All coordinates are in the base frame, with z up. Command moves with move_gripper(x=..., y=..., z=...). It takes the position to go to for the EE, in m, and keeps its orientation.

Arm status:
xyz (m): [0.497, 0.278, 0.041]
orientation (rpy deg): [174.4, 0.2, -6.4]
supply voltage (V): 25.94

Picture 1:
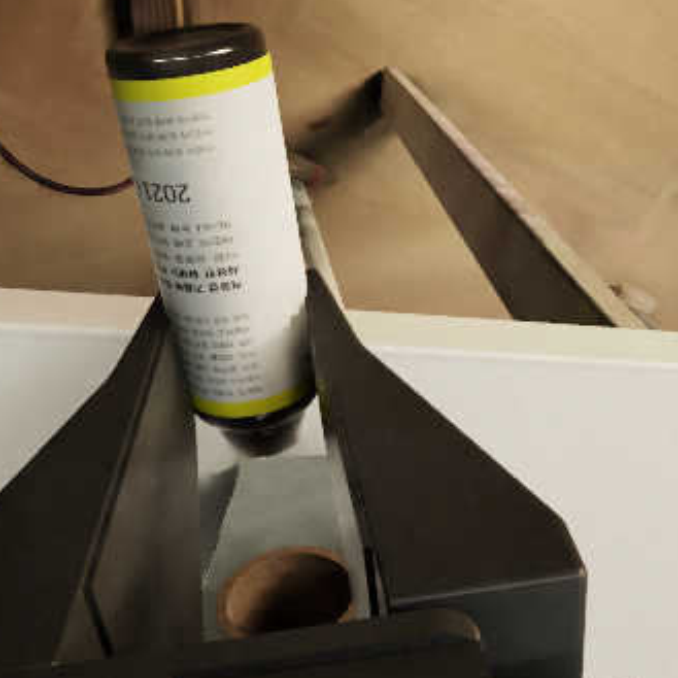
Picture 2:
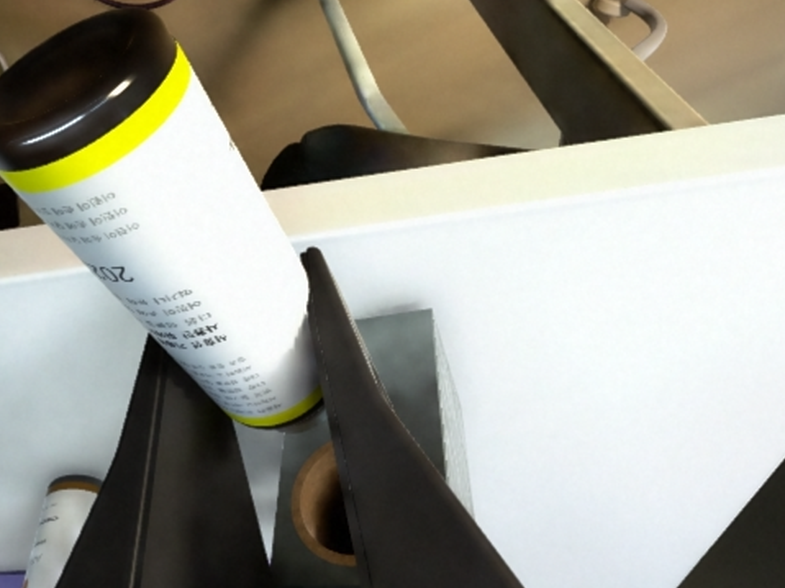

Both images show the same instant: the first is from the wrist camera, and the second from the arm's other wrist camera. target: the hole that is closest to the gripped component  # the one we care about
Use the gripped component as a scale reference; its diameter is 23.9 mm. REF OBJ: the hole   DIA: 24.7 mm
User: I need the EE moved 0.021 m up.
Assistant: move_gripper(x=0.497, y=0.278, z=0.062)
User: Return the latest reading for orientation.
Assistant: [174.4, 0.2, -6.4]
